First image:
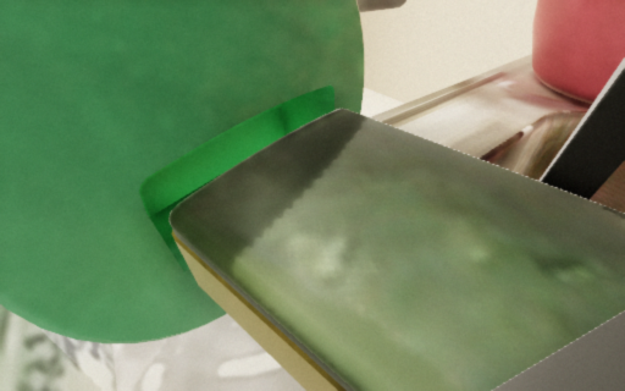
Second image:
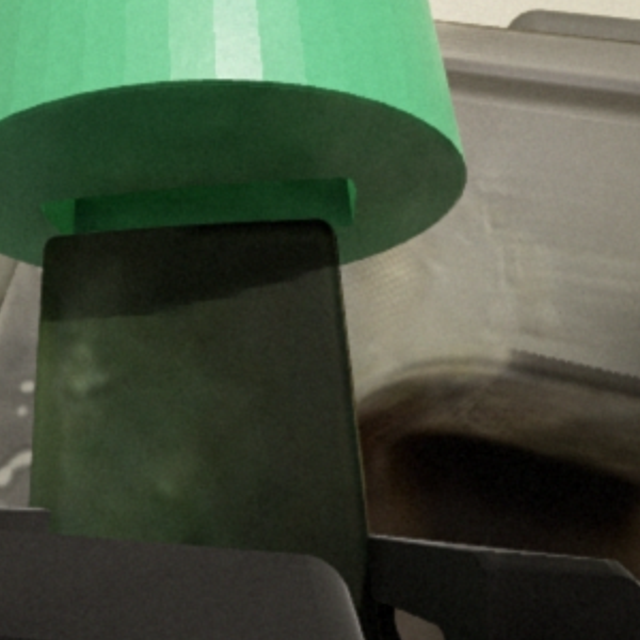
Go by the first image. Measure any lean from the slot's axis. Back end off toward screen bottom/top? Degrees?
Toward screen bottom, 3°
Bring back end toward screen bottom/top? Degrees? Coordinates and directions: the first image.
Toward screen top, 3°
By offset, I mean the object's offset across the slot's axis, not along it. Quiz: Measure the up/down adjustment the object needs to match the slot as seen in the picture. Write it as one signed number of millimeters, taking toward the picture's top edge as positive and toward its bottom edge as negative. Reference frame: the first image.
+3.1 mm
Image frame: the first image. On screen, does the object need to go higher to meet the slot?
Yes
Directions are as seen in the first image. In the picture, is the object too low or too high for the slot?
It's too low in the picture.
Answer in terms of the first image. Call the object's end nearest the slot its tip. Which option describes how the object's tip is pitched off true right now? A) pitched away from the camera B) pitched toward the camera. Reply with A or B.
B
